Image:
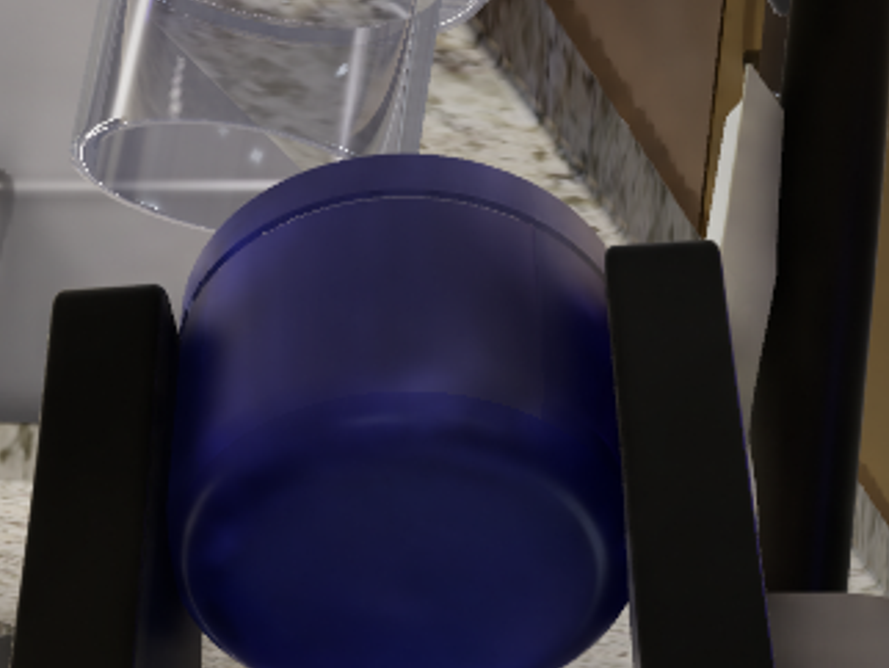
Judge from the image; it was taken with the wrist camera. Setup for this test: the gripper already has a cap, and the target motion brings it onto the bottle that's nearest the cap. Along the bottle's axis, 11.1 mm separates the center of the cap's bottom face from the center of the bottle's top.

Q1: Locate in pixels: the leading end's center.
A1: (405, 325)

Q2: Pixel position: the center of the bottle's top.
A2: (240, 182)

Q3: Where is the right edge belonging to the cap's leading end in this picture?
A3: (623, 349)

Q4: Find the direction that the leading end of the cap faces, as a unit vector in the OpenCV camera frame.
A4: [-0.02, -0.66, 0.75]

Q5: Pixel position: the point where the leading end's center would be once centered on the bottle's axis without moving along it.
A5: (215, 326)

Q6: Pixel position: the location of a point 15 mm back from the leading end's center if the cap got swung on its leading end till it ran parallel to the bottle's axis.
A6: (374, 538)

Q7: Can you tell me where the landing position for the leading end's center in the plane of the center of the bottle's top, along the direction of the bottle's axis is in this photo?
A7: (427, 176)

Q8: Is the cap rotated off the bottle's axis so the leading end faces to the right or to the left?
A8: Left

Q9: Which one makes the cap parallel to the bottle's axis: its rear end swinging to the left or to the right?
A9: Left

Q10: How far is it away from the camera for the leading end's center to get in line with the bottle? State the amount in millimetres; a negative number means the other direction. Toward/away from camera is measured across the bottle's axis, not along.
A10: 7.5

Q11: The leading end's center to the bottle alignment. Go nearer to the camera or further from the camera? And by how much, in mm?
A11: 7.5 mm further

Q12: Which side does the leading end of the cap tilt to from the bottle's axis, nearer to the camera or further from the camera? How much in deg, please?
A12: 31° further

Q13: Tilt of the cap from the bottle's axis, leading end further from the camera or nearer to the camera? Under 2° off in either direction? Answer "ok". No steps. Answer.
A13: Further
